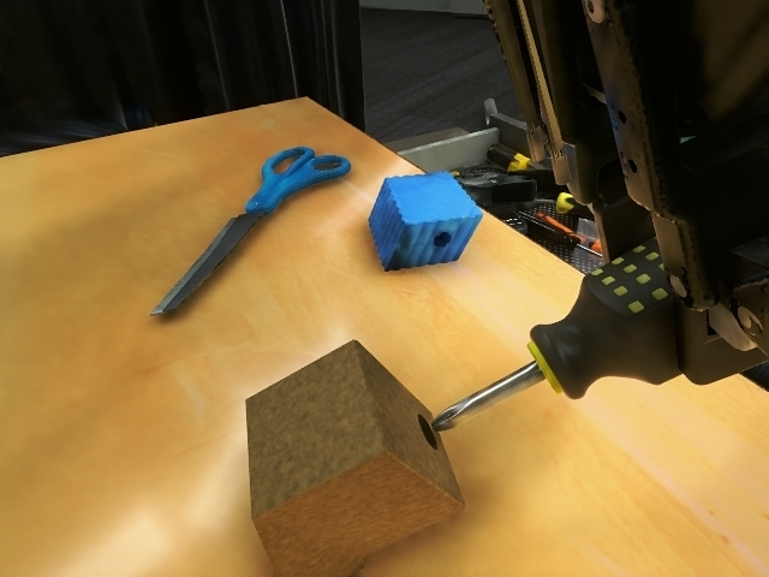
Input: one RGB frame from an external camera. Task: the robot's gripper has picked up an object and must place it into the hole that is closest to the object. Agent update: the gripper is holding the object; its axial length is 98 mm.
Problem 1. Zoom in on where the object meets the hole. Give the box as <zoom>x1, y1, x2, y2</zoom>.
<zoom>400, 360, 540, 500</zoom>
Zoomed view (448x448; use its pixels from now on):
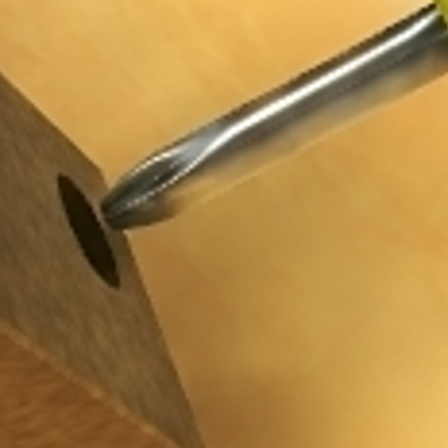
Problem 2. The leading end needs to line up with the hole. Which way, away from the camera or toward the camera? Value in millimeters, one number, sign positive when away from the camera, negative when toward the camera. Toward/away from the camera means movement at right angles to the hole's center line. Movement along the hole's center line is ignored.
0.4
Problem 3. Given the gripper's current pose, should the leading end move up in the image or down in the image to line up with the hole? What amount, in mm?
Down, 0.5 mm
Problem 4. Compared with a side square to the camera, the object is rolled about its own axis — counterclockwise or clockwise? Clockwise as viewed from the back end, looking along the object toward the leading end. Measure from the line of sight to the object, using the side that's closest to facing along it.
Clockwise
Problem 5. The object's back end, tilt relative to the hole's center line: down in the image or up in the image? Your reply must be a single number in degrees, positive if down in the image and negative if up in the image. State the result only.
-1
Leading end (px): [105, 217]
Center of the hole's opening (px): [88, 231]
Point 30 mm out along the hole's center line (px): [371, 90]
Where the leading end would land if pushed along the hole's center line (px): [85, 227]
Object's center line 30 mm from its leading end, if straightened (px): [390, 75]
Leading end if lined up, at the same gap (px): [108, 221]
